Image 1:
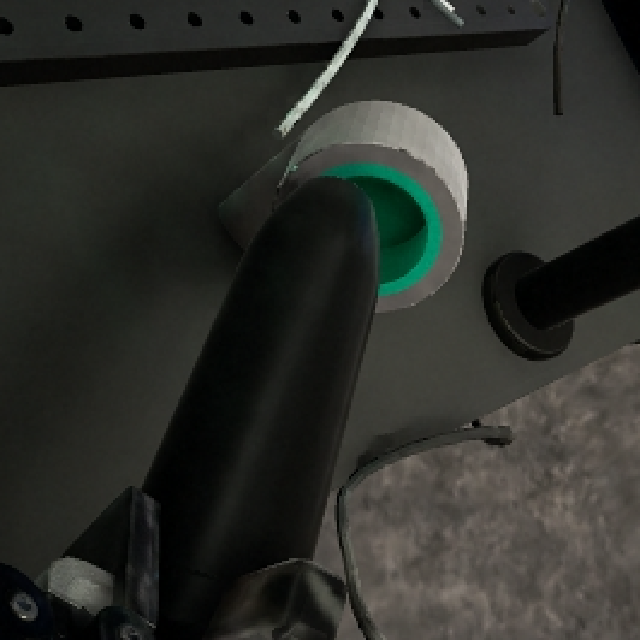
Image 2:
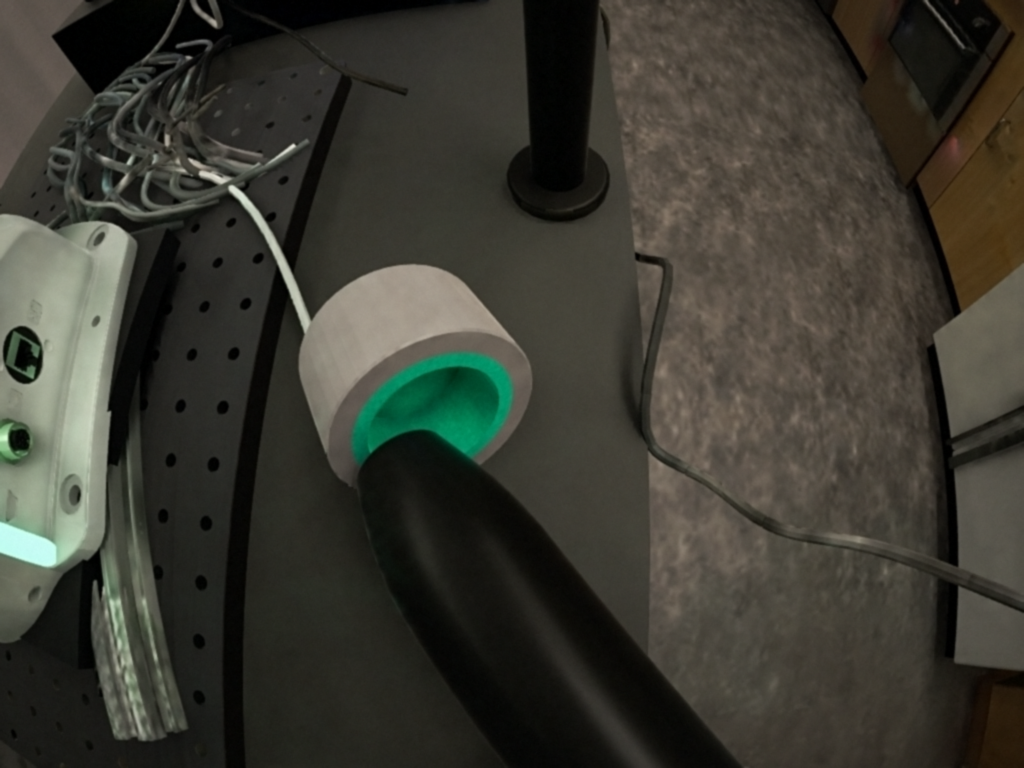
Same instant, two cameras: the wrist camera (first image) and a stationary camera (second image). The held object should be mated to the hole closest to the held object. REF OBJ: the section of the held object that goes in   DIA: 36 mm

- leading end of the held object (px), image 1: [333, 207]
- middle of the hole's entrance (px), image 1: [365, 232]
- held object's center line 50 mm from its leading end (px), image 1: [295, 321]
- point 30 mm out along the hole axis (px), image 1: [352, 283]
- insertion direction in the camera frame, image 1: [0.14, -0.53, 0.83]
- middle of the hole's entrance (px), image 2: [435, 423]
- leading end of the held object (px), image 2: [397, 459]
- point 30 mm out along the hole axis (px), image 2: [488, 511]
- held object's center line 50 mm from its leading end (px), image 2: [508, 622]
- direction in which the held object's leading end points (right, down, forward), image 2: [-0.58, -0.67, 0.47]
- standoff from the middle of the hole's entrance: 0.40 cm
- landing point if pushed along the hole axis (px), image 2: [391, 448]
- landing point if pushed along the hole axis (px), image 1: [335, 201]

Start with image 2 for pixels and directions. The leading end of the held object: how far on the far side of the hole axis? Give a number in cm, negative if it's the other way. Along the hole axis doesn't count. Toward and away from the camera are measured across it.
0.04

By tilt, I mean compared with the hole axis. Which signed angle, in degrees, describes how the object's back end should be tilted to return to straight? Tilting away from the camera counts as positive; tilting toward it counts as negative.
-8.5°

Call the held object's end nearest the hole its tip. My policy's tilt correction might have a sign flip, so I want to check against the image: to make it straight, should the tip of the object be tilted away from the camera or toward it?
The tip should be tilted away from the camera.

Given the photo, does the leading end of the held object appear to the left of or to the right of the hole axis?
left

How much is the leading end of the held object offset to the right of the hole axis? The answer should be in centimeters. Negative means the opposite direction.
-1.34

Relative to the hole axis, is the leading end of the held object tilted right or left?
left

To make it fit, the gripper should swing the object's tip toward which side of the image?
Right

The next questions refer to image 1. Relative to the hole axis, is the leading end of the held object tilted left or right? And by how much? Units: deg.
right, 0.8°

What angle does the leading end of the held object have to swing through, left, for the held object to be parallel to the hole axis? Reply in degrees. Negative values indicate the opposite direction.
0.8
